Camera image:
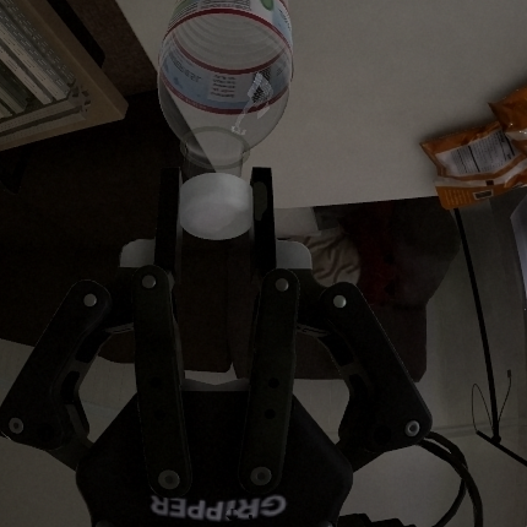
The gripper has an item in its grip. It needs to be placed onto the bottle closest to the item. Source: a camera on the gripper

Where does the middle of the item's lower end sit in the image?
[216, 196]
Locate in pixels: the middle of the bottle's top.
[212, 171]
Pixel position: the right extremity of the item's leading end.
[254, 198]
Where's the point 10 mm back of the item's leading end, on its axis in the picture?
[216, 218]
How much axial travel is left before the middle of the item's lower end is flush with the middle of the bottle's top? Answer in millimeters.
9 mm
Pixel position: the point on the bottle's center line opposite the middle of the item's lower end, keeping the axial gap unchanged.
[209, 191]
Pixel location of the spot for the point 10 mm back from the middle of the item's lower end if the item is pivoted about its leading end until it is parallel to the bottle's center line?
[213, 219]
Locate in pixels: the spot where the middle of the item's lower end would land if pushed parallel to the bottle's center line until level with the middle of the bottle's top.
[218, 176]
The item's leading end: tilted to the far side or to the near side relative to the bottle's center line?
Far side
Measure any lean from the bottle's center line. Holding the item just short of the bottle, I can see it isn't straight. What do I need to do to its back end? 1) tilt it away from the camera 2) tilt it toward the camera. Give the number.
1
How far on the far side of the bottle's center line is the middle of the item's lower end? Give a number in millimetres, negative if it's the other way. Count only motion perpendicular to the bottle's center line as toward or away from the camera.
+3
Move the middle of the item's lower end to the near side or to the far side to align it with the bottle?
Near side
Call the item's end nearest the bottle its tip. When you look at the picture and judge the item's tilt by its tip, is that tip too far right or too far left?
The tip is too far left.
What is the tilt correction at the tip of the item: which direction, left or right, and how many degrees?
Right, 4°
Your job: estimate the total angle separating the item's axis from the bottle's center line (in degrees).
8
